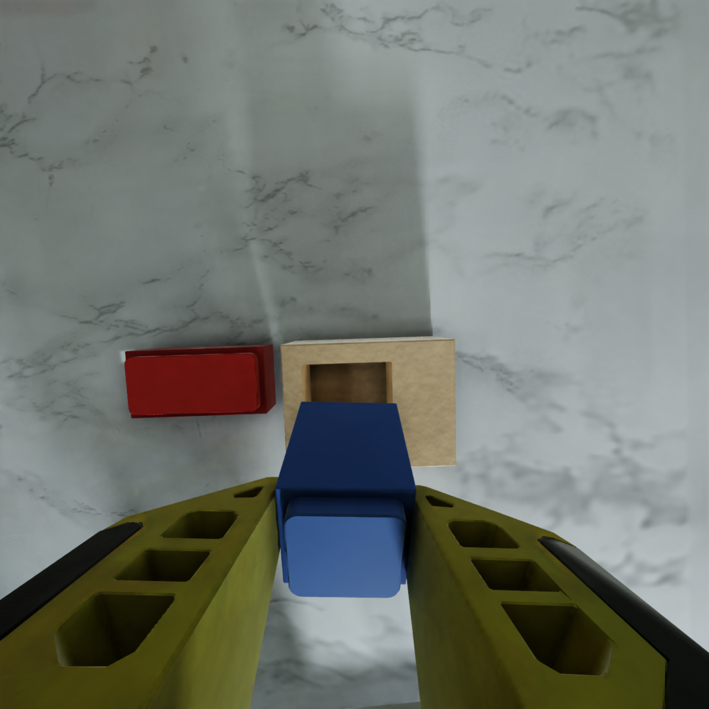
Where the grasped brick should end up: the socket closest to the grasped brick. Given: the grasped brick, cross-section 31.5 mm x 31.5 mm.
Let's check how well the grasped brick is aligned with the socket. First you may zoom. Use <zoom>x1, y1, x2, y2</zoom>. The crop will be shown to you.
<zoom>180, 330, 470, 620</zoom>
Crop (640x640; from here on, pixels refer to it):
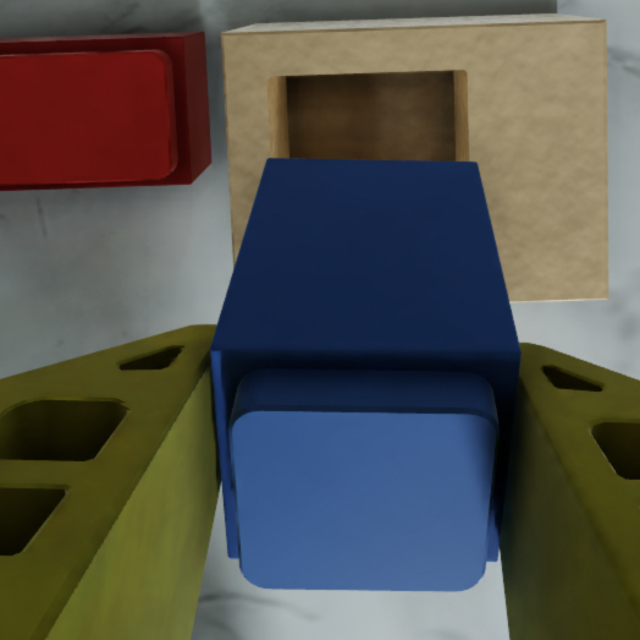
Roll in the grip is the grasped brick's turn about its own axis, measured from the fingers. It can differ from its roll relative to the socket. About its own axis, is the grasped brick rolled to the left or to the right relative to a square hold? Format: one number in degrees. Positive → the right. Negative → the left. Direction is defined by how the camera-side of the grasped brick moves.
-1
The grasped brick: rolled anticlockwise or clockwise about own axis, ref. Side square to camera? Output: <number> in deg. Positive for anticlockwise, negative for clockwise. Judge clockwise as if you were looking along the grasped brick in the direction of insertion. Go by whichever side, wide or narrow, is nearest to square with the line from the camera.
1
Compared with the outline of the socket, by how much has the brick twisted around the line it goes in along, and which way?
Clockwise, 3°.
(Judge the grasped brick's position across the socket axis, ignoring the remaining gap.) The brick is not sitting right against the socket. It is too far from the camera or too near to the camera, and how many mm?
Too far from the camera, by 6.8 mm.
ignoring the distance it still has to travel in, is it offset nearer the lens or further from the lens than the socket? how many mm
further from the lens, 6.8 mm
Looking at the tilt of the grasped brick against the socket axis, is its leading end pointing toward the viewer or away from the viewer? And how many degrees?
17° toward
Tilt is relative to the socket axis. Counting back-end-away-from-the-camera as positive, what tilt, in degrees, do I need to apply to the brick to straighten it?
-17 degrees
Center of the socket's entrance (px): (370, 171)
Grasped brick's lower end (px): (370, 247)
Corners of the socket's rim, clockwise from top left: (266, 76), (467, 69), (471, 264), (275, 271)
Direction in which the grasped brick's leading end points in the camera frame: [0.00, -0.37, 0.93]
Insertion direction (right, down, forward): [0.00, -0.09, 1.00]
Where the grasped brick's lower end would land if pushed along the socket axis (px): (372, 208)
